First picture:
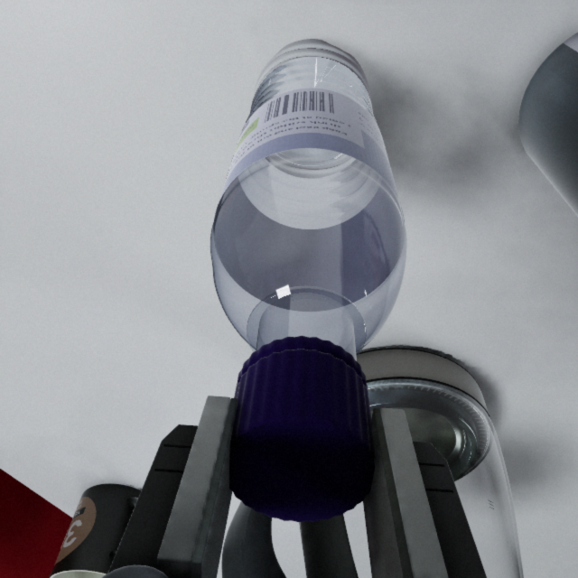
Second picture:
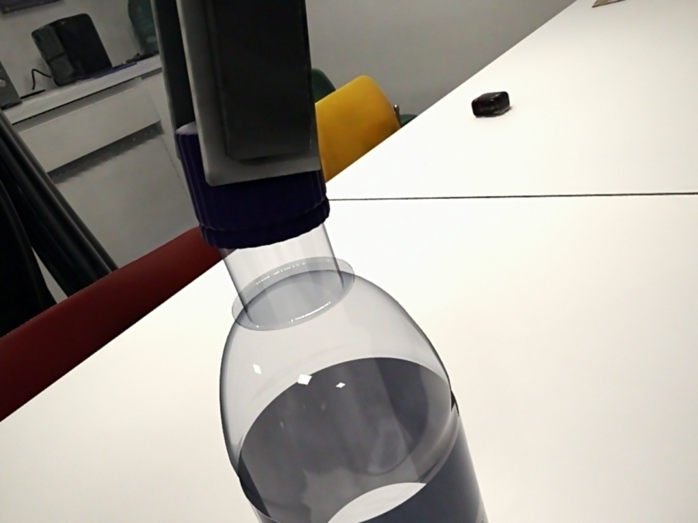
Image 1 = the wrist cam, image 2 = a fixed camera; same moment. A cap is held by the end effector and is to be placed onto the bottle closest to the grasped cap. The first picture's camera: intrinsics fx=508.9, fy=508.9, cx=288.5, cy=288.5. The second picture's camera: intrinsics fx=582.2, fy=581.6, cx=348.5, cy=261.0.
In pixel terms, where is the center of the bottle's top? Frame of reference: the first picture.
x=306, y=336
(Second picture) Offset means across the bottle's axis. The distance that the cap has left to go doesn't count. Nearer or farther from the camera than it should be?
farther
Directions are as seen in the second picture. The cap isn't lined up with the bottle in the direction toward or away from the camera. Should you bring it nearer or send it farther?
Nearer
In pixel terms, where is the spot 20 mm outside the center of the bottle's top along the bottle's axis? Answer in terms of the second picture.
x=263, y=214
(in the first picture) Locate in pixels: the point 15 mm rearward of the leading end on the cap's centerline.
x=300, y=435
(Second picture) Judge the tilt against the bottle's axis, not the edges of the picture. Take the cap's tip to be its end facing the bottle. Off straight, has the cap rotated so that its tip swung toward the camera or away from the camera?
Toward the camera
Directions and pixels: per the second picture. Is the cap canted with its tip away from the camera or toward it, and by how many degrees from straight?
Tip toward the camera, 2°
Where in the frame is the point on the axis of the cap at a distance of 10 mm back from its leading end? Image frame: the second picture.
x=257, y=183
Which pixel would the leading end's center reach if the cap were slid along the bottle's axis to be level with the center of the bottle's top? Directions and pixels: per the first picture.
x=303, y=336
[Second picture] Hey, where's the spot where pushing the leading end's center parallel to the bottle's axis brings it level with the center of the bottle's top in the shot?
x=291, y=287
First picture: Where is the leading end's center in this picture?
x=301, y=386
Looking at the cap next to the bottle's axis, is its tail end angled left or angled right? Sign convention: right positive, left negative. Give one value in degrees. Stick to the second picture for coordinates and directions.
7
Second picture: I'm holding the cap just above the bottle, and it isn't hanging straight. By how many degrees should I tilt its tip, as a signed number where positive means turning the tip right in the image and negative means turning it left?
7°
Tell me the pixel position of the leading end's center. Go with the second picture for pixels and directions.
x=267, y=224
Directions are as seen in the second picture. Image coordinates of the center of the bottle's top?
x=291, y=288
